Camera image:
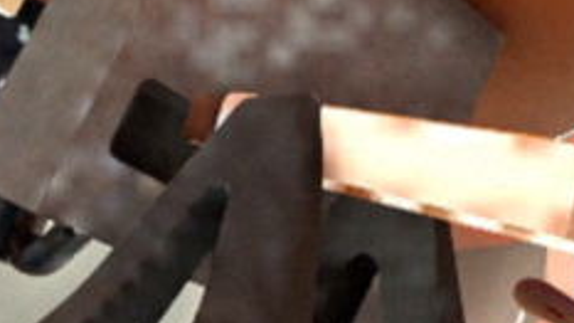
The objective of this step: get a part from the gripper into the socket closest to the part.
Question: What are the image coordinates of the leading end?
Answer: (231,130)
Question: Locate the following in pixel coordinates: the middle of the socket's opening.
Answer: (184,145)
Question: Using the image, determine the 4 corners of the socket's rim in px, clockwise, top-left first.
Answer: (144,73), (256,139), (221,213), (103,153)
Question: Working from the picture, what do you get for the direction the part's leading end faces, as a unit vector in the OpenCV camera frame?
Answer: [-0.63, -0.09, 0.77]
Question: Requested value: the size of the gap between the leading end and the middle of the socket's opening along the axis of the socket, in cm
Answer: 0.39 cm
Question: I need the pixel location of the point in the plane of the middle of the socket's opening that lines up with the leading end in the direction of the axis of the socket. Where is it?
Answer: (218,127)
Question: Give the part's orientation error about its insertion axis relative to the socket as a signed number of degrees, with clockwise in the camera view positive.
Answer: -10°
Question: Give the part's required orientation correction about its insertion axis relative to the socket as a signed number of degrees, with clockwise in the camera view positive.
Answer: 10°
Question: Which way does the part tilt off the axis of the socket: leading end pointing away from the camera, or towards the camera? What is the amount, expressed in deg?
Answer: towards, 1 degree
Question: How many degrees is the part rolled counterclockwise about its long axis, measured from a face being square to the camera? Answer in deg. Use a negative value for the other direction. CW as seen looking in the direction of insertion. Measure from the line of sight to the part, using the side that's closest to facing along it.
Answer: -6
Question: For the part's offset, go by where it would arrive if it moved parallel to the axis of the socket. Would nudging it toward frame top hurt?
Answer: Yes
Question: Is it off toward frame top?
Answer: Yes
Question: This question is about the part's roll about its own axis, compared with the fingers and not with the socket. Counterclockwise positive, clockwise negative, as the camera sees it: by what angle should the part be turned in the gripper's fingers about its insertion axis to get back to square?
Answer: -11°
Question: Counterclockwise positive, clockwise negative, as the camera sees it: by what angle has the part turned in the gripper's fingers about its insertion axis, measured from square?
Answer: 11°
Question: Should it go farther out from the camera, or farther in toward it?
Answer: Farther in toward the camera, 5.4 mm.
